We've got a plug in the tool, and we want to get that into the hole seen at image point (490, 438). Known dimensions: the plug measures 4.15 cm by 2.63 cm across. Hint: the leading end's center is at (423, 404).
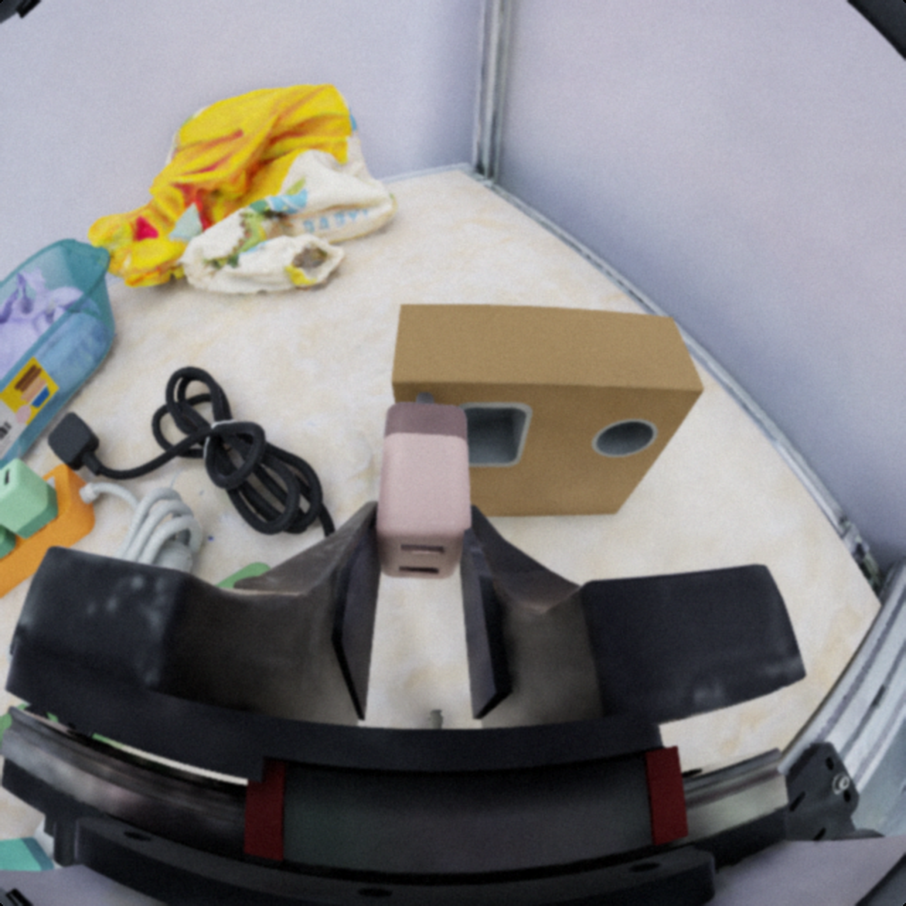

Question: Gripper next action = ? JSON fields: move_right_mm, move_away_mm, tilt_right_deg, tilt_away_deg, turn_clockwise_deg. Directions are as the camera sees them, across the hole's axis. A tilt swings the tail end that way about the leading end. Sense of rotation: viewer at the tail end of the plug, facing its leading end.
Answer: {"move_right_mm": 26.5, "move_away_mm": 26.1, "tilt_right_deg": -1, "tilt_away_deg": 3, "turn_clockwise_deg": -7}
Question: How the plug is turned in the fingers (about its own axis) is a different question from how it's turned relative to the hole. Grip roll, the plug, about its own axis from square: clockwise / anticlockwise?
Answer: clockwise
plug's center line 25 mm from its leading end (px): (422, 459)
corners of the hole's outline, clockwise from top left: (459, 407), (528, 408), (515, 463), (457, 463)
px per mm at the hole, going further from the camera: 1.3
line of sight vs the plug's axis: 49°
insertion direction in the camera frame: [0.00, -0.85, 0.53]
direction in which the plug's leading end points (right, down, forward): [-0.02, -0.82, 0.57]
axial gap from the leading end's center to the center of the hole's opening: 2 mm
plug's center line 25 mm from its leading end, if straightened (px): (421, 461)
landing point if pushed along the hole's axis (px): (424, 400)
